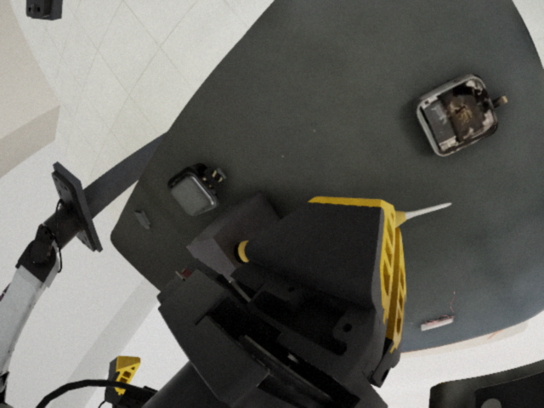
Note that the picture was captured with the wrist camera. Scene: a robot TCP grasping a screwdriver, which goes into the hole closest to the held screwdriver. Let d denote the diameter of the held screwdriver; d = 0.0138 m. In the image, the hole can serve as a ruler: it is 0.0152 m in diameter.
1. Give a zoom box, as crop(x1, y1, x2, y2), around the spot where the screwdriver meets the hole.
crop(180, 200, 280, 300)
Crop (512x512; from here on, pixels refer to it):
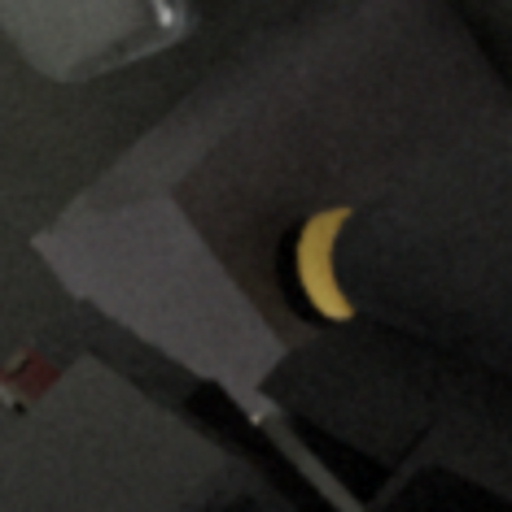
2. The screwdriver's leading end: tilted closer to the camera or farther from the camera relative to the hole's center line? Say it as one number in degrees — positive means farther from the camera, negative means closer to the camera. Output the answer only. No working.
-9
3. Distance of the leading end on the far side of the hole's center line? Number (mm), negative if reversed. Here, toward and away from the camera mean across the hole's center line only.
-3
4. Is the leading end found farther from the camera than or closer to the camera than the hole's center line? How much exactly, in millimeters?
3 mm closer
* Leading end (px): (328, 266)
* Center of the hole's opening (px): (320, 272)
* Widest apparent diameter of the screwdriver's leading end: 106 px
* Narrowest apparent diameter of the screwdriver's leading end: 66 px
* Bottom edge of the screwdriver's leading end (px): (339, 318)
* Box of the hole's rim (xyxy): [275, 216, 362, 328]
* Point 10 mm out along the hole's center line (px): (371, 259)
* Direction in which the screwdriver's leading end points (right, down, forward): [-0.83, 0.25, 0.49]
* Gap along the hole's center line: 5 mm
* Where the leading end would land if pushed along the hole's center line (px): (304, 272)
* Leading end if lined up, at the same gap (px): (343, 266)
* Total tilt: 9°
